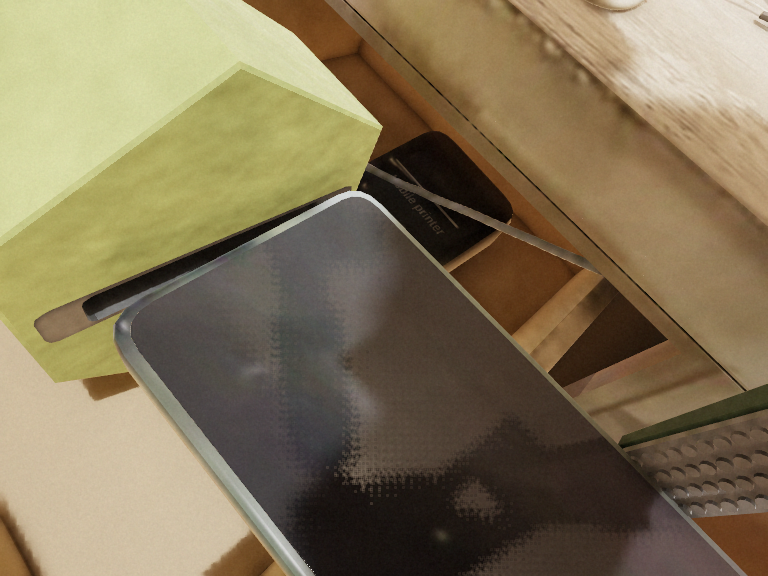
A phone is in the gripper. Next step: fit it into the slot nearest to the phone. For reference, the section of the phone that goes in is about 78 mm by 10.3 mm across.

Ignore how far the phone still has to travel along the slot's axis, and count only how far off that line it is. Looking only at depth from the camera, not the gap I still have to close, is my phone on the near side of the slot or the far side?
It's on the near side.

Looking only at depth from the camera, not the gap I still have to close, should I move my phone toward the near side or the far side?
Toward the far side.

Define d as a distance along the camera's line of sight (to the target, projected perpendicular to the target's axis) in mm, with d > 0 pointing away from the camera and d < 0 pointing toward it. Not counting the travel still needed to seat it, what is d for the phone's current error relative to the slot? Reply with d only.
-18.8

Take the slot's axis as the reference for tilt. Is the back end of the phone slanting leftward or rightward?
It slants rightward.

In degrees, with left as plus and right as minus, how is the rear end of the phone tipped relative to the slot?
-3°
